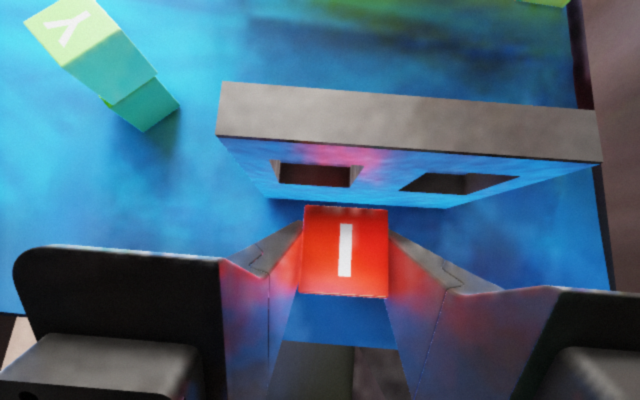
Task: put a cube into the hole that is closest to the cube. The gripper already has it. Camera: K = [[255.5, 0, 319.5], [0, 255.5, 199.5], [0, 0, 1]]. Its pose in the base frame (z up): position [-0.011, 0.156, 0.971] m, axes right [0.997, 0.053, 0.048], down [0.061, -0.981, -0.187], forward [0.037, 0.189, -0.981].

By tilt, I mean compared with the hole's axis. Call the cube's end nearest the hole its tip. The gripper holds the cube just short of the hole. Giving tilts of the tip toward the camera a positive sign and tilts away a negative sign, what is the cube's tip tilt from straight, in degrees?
-2°

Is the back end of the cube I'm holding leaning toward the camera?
Yes.

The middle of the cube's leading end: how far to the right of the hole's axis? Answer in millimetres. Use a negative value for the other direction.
12

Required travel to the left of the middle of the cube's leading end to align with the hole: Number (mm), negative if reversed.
12

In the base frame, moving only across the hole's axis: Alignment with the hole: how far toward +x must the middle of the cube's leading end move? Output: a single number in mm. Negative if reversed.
-12

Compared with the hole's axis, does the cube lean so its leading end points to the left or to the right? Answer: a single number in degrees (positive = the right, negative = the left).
0

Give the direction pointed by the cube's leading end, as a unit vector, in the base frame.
[0.01, 1.00, -0.04]

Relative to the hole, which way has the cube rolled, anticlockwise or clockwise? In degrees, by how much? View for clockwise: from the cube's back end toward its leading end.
anticlockwise, 2°

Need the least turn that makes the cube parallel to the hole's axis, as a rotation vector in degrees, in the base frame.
[2, 0, 1]

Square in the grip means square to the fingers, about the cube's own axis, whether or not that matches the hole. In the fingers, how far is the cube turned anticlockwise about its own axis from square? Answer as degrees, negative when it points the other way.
0

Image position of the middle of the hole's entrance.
(315, 175)

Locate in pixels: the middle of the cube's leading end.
(342, 214)

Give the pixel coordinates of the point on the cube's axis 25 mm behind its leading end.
(339, 277)

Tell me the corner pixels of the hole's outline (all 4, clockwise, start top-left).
(268, 159), (365, 165), (349, 187), (278, 183)

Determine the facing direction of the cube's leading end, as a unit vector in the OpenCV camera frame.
[0.06, -0.97, 0.23]

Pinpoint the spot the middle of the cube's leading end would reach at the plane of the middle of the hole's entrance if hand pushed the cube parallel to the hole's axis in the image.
(343, 177)

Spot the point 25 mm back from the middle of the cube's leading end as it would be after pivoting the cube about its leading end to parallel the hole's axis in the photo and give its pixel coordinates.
(340, 277)

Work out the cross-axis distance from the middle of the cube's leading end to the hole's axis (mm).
12 mm
